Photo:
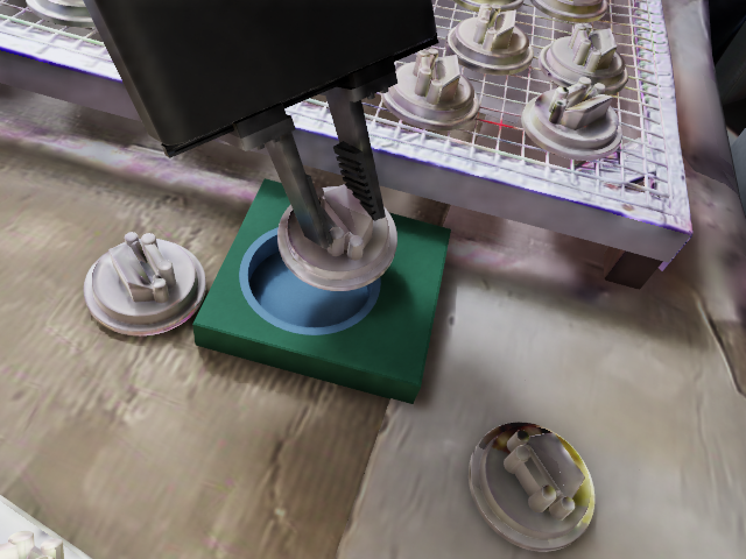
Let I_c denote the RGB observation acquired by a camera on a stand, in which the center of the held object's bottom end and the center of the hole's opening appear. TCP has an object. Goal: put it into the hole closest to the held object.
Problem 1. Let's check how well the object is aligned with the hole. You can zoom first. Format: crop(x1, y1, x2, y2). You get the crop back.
crop(170, 100, 470, 400)
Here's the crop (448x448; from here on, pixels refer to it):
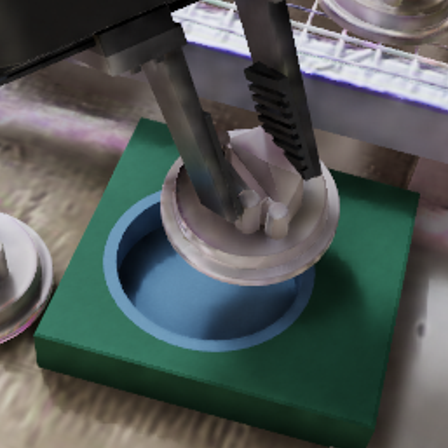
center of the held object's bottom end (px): (250, 208)
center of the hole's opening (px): (211, 262)
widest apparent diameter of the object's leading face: 178 px
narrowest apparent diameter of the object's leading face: 150 px
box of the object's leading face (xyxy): [161, 136, 338, 286]
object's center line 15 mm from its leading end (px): (252, 186)
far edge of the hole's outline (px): (222, 193)
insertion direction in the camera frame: [-0.16, 0.60, 0.78]
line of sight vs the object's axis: 32°
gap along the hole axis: 23.4 mm
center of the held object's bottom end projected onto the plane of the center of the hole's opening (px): (243, 246)

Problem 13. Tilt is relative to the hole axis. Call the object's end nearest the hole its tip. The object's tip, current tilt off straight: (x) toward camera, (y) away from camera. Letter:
y

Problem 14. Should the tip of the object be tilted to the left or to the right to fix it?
The tip should be tilted to the left.

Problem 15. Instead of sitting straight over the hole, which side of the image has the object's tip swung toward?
Right

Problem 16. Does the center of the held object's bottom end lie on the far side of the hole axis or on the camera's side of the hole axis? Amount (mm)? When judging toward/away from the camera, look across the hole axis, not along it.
10.3 mm to the far side
